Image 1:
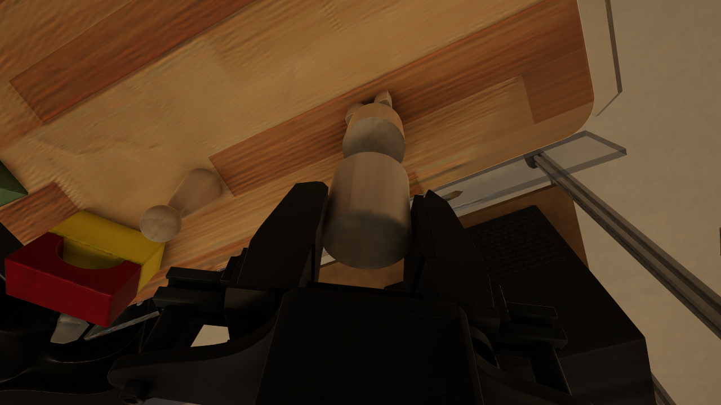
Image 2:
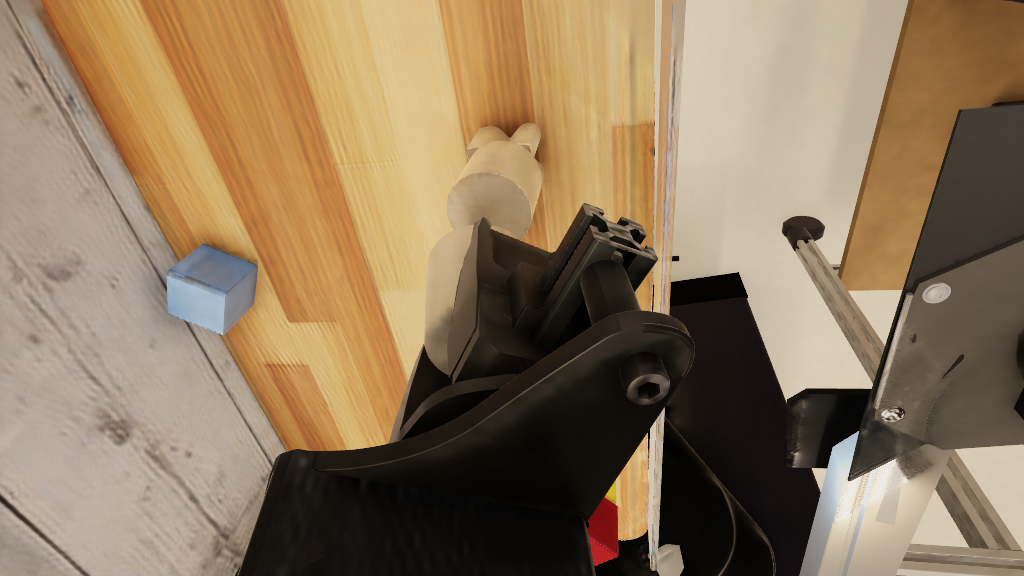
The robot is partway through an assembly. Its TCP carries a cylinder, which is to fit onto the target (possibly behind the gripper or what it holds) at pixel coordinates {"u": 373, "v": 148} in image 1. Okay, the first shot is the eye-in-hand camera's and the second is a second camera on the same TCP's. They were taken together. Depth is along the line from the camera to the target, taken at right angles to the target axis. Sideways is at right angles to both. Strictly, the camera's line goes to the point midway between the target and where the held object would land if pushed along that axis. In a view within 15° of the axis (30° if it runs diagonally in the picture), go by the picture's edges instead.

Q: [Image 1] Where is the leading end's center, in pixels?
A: [370, 181]
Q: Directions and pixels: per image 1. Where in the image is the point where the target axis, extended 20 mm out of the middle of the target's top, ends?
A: [372, 164]
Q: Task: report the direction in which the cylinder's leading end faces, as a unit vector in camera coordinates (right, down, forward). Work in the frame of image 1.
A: [0.07, -0.68, 0.73]
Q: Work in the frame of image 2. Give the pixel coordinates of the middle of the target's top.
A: [488, 213]
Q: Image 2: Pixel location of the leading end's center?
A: [478, 266]
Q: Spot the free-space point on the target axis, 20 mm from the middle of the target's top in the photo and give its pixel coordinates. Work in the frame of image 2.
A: [475, 243]
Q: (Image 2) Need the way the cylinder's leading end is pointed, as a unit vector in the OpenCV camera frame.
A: [-0.11, -0.63, 0.77]
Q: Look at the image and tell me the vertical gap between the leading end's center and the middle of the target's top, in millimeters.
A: 30.4
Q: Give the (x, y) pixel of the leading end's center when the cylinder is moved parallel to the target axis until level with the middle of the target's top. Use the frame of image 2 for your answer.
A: [497, 217]
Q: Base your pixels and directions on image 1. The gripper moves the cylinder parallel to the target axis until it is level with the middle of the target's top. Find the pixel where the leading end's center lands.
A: [372, 155]
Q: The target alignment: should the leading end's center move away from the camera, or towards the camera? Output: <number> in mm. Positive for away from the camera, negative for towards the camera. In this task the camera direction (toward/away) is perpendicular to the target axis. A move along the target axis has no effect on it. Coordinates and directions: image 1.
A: -3.3
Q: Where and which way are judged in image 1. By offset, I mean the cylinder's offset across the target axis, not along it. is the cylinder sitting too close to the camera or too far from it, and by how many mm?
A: too far from the camera, 3.3 mm
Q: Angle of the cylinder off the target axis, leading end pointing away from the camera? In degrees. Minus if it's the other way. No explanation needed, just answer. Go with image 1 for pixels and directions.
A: -16
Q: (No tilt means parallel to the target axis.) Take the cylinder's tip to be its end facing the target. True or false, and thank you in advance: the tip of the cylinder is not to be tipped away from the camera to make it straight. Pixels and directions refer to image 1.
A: False
